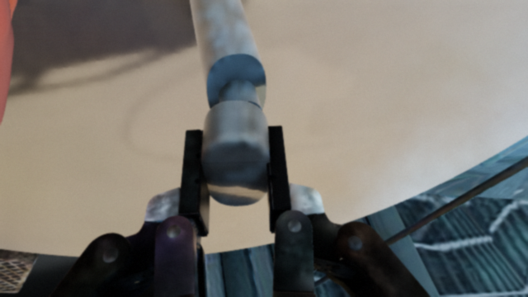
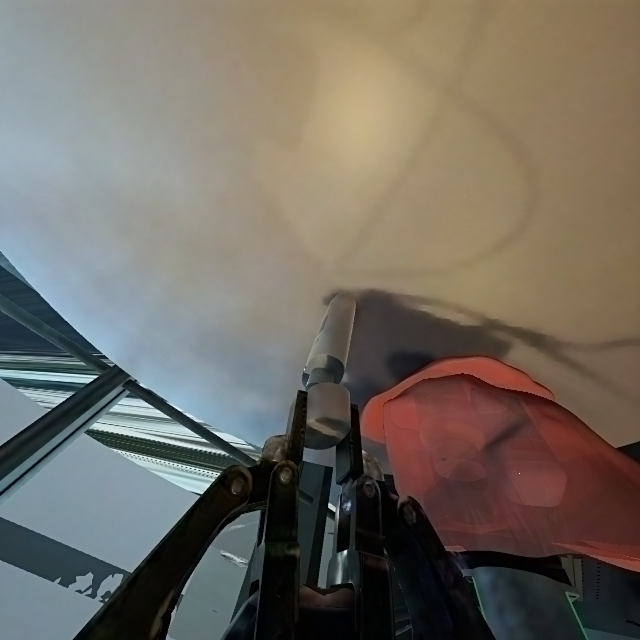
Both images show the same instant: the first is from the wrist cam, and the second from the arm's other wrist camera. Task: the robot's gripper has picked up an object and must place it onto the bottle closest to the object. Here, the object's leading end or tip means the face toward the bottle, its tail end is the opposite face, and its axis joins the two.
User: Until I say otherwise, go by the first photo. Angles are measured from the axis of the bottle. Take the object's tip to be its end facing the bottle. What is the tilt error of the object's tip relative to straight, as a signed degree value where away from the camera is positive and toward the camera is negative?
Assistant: +4°

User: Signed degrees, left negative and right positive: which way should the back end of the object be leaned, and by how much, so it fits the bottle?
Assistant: +10°

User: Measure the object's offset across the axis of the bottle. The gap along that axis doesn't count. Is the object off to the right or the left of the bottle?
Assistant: It's off to the left.

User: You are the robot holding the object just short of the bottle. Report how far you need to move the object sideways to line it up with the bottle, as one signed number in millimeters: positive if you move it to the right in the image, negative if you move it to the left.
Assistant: +5.0 mm

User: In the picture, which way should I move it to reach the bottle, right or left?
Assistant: right

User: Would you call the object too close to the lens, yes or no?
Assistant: No

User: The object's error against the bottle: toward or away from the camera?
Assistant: Away
